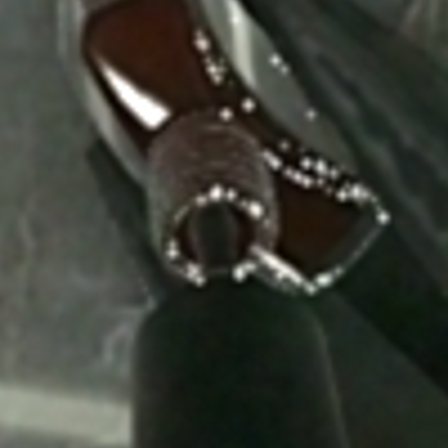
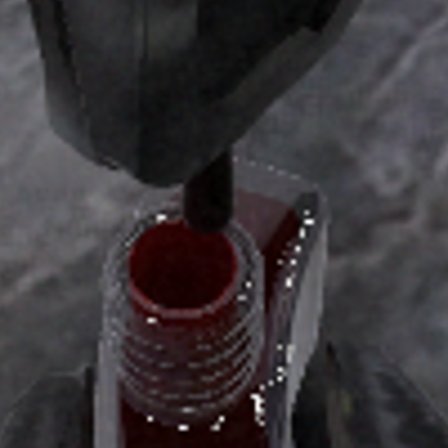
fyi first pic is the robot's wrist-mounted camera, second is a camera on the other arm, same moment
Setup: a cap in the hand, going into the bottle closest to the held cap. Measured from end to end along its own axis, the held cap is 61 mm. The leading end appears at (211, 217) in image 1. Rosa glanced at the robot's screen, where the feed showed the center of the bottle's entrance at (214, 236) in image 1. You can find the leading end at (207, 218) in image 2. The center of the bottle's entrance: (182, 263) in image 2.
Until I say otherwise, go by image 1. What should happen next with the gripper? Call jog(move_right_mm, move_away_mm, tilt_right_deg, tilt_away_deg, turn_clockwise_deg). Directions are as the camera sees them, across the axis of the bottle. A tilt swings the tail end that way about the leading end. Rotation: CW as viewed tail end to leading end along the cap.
jog(0.2, 3.2, -1, 4, 0)
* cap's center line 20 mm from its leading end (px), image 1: (223, 327)
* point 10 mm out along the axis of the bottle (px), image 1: (217, 295)
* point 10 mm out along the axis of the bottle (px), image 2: (173, 186)
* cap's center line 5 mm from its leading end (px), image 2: (208, 177)
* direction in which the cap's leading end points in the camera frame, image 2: [0.01, 0.63, 0.78]
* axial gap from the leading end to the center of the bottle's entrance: 1.9 mm
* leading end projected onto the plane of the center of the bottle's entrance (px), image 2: (208, 232)
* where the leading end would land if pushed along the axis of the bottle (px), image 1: (211, 206)
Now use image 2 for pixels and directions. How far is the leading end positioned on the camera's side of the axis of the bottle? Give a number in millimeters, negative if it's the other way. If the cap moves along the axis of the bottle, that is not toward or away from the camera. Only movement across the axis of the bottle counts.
-2.5
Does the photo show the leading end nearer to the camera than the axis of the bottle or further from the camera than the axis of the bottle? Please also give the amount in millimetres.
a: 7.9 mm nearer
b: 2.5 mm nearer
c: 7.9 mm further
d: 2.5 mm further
d
